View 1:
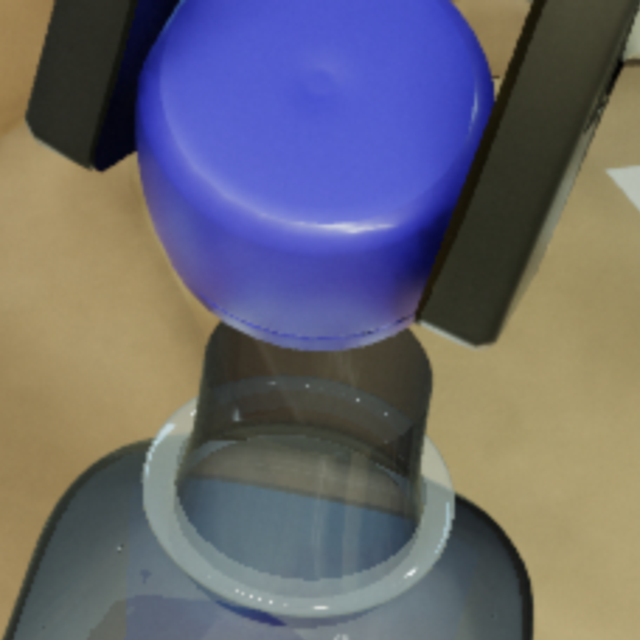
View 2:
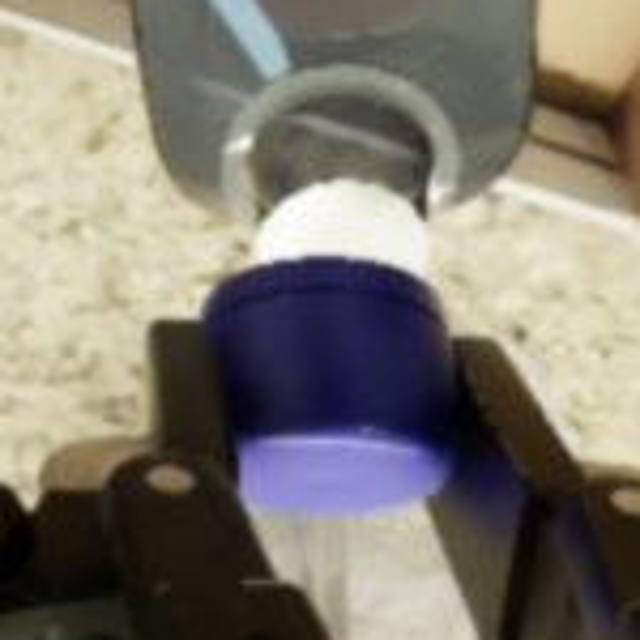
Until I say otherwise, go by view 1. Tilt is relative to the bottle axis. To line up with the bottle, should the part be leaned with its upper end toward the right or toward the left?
Its upper end should be leaned toward the right.

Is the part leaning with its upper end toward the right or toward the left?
Its upper end is leaning toward the left.

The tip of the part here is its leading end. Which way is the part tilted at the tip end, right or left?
Right

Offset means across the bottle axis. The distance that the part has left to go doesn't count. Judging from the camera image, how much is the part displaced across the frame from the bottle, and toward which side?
2.5 mm toward the left

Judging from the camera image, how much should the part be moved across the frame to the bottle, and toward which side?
2.5 mm toward the right

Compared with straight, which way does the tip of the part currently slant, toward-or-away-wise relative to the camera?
Away from the camera

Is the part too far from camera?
Yes

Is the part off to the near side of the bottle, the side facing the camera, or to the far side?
far
